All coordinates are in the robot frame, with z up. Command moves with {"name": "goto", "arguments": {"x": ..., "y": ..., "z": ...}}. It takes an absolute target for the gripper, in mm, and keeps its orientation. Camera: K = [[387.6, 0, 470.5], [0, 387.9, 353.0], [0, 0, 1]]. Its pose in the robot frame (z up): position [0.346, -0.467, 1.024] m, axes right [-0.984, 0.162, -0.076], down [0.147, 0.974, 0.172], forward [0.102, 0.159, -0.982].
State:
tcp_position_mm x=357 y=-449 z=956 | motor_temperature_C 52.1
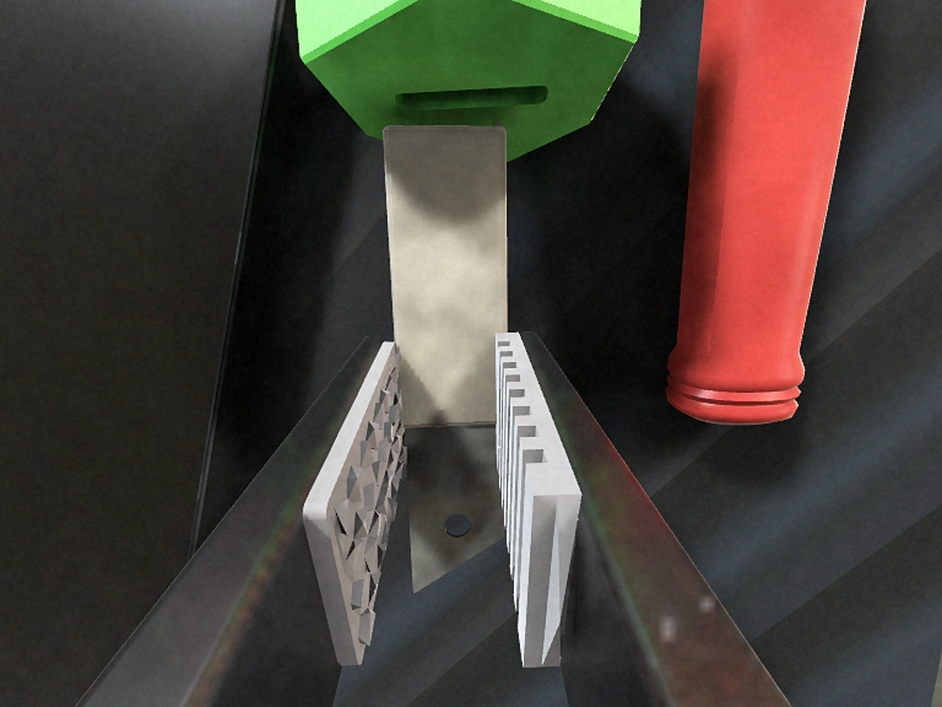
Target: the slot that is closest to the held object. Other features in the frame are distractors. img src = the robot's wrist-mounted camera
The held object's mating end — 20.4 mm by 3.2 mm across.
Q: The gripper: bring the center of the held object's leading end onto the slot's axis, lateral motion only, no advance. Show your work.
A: Now at x=357 y=-449 z=956
Move by x=-4 y=1 z=3
x: 357 - 4 = 353
y: -449 + 1 = -448
z: 956 + 3 = 959
=> {"name": "goto", "arguments": {"x": 353, "y": -448, "z": 959}}
